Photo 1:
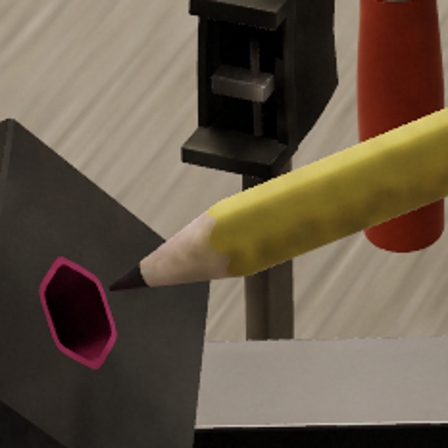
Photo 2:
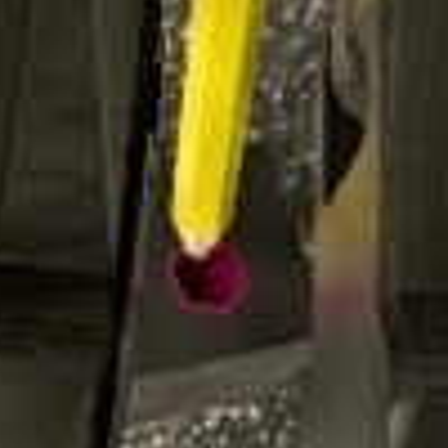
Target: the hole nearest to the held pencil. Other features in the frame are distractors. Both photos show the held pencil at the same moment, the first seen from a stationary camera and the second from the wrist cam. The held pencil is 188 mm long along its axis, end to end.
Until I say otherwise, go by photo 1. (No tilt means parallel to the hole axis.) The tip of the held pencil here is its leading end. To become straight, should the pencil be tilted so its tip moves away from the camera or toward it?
It should be tilted so its tip moves away from the camera.

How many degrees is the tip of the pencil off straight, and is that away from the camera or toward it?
13.6°, toward the camera

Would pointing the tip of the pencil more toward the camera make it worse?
Yes

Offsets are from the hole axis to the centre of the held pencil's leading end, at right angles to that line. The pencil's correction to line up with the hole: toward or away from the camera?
Toward

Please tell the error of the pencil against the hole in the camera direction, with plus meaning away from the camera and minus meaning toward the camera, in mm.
+2.2 mm

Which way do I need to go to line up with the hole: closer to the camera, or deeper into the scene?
Closer to the camera.

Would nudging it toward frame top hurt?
Yes

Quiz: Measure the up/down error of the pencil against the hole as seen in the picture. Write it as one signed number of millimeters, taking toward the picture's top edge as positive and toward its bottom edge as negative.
+1.0 mm

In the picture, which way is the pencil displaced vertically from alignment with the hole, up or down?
Up
